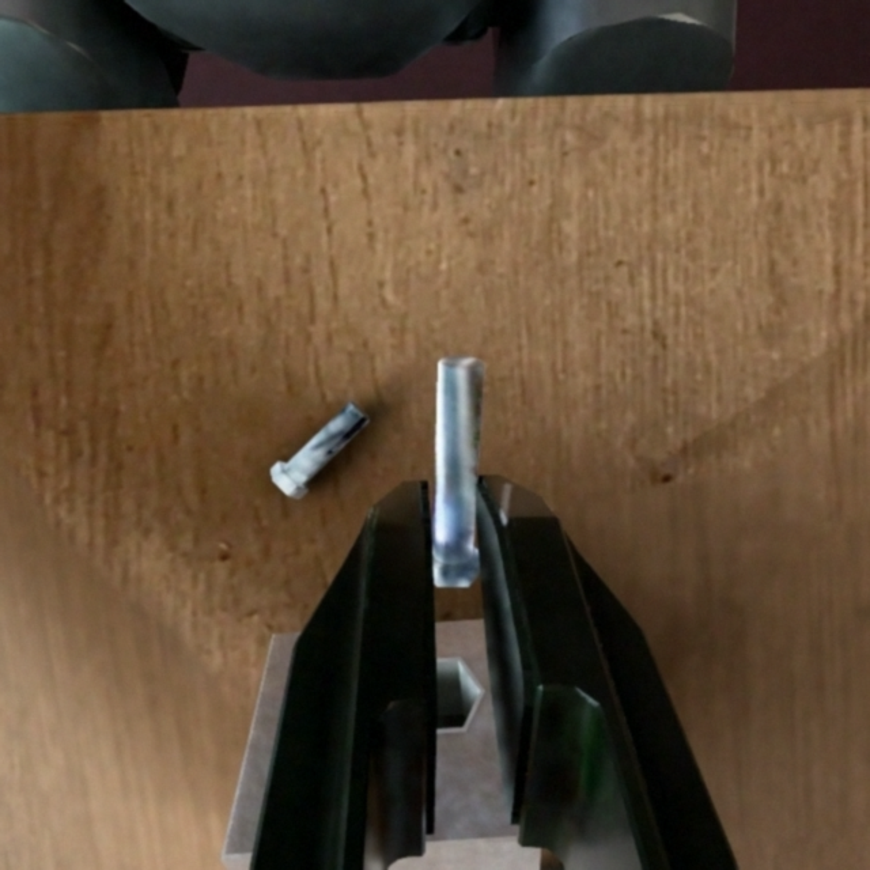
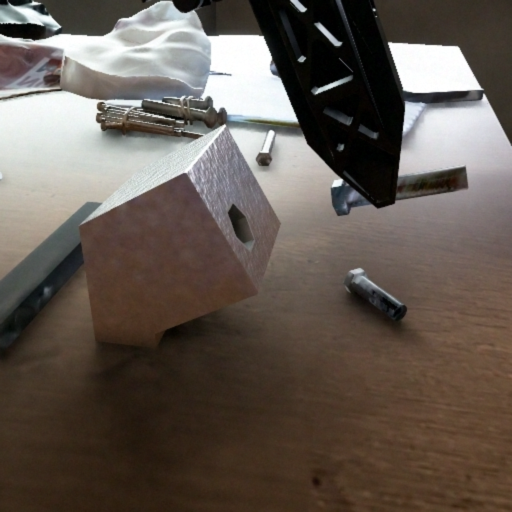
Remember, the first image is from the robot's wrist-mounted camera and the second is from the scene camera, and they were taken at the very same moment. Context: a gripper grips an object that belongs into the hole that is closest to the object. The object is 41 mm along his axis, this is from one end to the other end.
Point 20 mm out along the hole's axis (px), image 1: [433, 636]

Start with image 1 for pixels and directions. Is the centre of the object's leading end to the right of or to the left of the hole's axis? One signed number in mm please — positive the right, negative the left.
+5

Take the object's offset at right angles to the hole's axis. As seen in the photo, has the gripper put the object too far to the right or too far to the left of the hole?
It has put it too far to the right.
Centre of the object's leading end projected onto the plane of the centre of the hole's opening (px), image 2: [242, 238]
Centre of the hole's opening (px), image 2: [241, 226]
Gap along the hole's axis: 35 mm
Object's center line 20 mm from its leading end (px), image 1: [456, 476]

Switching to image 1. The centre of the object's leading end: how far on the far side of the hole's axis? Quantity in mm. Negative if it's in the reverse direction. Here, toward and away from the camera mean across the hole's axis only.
+3

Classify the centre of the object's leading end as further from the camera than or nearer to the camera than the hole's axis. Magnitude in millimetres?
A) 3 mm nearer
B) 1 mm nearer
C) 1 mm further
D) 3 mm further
D
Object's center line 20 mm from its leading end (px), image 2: [397, 188]
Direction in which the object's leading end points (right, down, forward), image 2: [-0.92, 0.12, 0.38]
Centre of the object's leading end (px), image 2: [334, 198]
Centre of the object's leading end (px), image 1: [451, 571]

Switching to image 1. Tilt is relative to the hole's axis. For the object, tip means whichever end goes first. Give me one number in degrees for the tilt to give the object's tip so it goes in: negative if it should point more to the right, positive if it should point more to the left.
-7°
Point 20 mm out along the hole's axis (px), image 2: [291, 204]
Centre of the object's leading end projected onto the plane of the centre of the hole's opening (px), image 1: [461, 680]
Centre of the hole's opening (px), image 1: [441, 693]

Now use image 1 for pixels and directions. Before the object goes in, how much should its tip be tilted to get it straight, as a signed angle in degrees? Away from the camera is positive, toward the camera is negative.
+12°

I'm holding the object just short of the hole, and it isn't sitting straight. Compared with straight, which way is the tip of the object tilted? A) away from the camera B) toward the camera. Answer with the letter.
B
